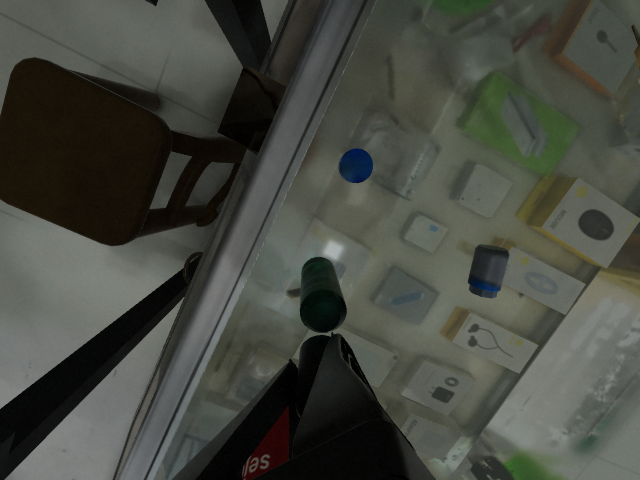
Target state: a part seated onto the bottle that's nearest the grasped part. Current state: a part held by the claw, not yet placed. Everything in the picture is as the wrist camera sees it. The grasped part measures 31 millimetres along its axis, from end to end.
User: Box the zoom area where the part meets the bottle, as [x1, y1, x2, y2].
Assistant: [260, 290, 380, 410]
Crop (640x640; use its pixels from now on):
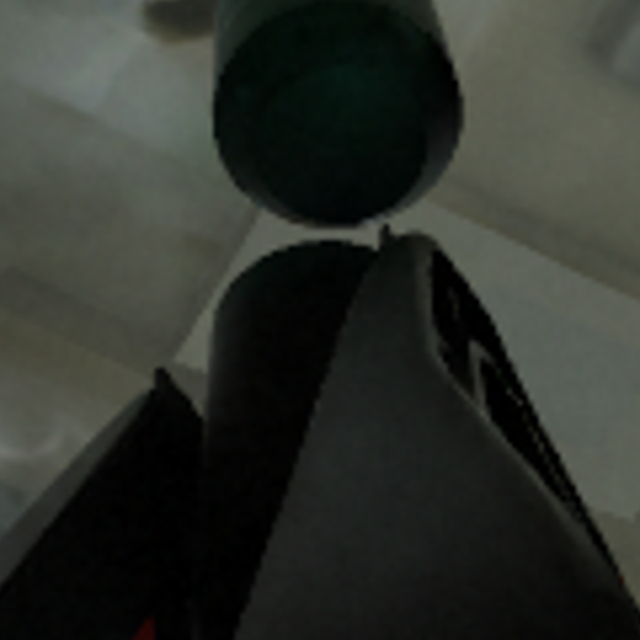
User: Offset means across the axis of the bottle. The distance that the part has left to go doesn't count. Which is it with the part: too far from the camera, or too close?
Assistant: Too far from the camera, 3.7 mm.
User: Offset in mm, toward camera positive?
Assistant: -3.7 mm
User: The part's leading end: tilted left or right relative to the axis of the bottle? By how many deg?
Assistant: Right, 2°
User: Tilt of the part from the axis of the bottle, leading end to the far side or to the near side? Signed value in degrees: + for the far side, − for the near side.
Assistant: -2
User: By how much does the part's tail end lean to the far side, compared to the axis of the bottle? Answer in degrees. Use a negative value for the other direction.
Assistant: +2
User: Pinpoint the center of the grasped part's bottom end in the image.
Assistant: (325, 340)
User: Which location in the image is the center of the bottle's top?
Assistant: (342, 146)
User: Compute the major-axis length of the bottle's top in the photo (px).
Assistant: 186 px
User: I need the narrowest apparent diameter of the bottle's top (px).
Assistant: 168 px
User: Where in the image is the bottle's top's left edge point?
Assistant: (248, 157)
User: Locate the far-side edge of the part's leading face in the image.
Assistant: (336, 435)
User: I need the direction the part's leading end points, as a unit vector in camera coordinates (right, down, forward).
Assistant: [-0.02, -0.27, 0.96]
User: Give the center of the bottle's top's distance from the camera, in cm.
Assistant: 16.9 cm
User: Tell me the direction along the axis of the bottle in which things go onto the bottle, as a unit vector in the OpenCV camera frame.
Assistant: [-0.05, -0.22, 0.97]
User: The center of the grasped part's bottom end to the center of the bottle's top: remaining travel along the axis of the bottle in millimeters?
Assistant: 28.1 mm
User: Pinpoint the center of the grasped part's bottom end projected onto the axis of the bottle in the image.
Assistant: (362, 299)
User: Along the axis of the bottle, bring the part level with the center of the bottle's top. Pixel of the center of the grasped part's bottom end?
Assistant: (311, 181)
